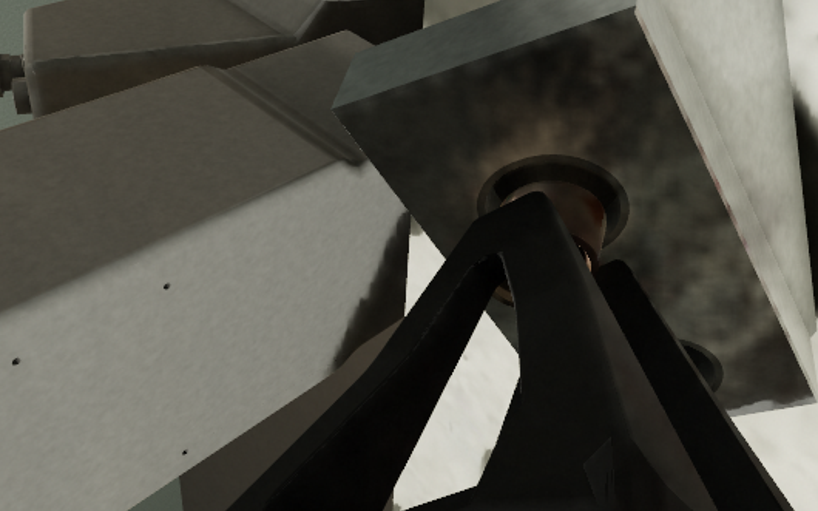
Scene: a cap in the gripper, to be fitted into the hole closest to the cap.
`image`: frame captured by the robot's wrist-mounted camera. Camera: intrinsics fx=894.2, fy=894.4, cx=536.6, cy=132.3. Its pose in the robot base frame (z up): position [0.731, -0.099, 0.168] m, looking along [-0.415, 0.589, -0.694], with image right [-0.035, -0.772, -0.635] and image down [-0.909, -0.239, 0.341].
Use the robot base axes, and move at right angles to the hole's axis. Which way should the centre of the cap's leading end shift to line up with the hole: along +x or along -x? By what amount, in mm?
+x, 1.5 mm
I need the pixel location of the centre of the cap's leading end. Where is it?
[551, 218]
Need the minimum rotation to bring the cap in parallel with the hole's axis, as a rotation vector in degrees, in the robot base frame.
[-1, 0, 0]
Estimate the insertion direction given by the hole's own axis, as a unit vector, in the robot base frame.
[0.27, 0.52, -0.81]
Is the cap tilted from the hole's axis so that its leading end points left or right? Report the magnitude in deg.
Left, 0.9°
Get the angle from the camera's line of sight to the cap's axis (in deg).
45.7°
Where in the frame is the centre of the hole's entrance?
[552, 209]
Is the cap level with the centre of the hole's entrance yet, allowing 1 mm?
Yes
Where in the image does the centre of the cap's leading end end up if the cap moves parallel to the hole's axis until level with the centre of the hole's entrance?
[551, 215]
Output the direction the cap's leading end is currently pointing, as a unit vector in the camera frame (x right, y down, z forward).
[0.09, -0.64, 0.76]
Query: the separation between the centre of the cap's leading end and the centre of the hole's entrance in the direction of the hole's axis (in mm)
0.6 mm
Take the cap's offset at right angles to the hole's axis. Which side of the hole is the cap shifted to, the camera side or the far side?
The far side, 1.6 mm.
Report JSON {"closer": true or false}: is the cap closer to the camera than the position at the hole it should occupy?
{"closer": false}
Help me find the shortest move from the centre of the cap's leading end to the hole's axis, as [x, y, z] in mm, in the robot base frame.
[1.5, -0.4, 0.2]
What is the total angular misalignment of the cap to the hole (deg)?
1.0°
